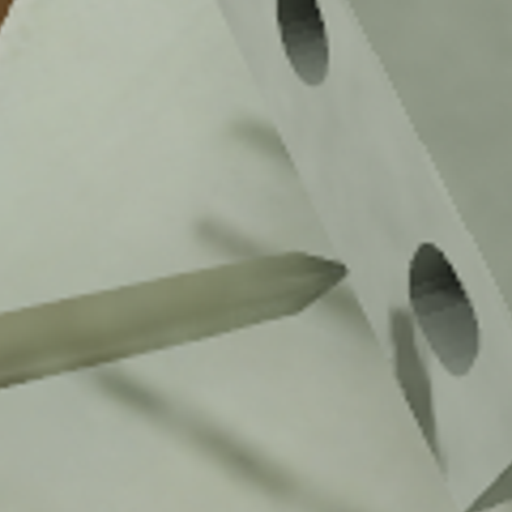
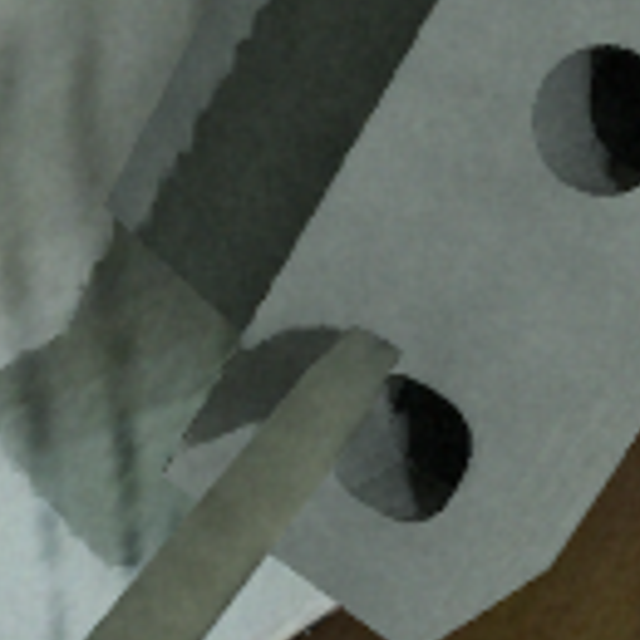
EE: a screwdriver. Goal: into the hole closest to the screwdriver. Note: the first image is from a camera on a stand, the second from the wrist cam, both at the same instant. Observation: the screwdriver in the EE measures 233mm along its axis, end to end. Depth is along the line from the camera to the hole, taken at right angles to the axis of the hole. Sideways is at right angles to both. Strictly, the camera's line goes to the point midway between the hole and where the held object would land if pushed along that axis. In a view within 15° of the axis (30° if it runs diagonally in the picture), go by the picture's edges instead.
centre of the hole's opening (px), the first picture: (442, 310)
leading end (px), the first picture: (344, 271)
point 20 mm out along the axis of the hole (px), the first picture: (221, 384)
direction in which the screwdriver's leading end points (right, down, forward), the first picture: [0.86, -0.17, 0.47]
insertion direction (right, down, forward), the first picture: [0.91, -0.26, 0.31]
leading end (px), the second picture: (380, 342)
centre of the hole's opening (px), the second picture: (400, 448)
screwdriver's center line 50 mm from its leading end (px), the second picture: (208, 560)
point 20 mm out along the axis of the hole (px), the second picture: (297, 502)
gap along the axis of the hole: 4.4 mm
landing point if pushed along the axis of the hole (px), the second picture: (402, 332)
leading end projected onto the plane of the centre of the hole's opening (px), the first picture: (389, 256)
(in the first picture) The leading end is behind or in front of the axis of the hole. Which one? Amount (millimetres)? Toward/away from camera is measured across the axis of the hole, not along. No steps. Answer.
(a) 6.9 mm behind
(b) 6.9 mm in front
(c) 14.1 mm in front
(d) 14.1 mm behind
a
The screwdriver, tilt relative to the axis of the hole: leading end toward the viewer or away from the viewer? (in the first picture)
away
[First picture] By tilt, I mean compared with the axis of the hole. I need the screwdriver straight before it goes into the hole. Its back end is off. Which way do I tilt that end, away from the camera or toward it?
Away from the camera.
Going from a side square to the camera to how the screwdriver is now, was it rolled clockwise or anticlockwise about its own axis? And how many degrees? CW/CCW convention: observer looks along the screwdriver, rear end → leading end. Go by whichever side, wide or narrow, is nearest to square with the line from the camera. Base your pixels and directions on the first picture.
Hard to tell from this view: somewhere between 2° clockwise and 31° anticlockwise. A closer look or another angle would help.
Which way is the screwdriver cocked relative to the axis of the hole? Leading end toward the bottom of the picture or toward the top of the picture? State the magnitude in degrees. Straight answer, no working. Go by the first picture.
down, 3°
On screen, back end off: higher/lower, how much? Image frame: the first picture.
Higher, 3°
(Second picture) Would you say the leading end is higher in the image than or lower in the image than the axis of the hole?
higher
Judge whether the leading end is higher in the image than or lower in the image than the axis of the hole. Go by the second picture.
higher
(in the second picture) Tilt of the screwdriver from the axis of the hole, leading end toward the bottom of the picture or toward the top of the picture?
up
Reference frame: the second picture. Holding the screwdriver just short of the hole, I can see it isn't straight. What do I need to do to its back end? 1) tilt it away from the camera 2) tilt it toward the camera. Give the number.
1
